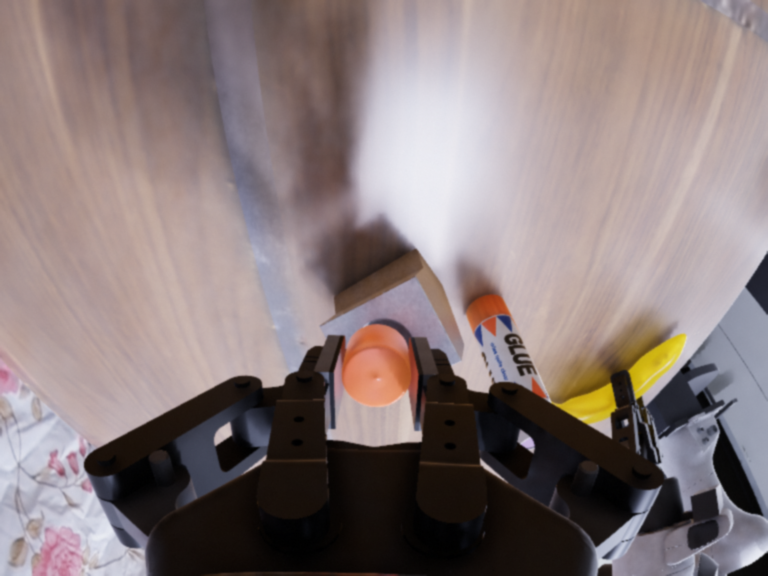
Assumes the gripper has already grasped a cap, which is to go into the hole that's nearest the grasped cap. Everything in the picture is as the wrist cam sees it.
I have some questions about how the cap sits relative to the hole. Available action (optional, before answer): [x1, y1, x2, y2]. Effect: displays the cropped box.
[330, 280, 450, 400]
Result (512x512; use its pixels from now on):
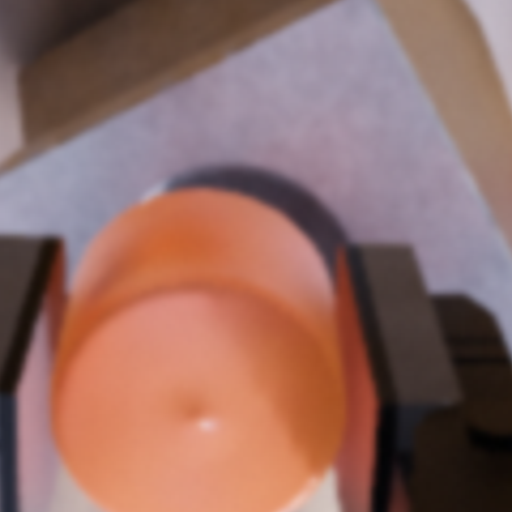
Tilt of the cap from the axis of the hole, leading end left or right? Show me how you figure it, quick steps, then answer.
Leading end at [201, 315]
20 mm back along its center line: [197, 396]
If it were straight, that would be at [142, 393]
The difference has a component of 53.7 px right
At about 10.66 px/mm, that's 53.7 / 10.66 = 5.0 mm
Its rear end leans asin(5.0 / 20) = 14° that way, so its leading end points left
So: left
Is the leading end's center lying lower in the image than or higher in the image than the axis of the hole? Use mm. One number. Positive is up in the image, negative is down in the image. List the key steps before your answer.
Leading end at [201, 315], hole at [236, 286]
Gap along the axis ≈ 14.5 mm
Pushed straight in, it lands at [237, 268]
Its miss has a component of 17.7 px up in the image
Scale that way ≈ 8.51 px/mm
Offset = 17.7 / 8.51 = 2.1 mm
So: 2.1
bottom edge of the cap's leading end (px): [202, 435]
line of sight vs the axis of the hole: 25 degrees
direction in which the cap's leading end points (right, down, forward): [0.00, -0.20, 0.98]
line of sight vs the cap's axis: 22 degrees
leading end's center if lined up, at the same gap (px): [201, 334]
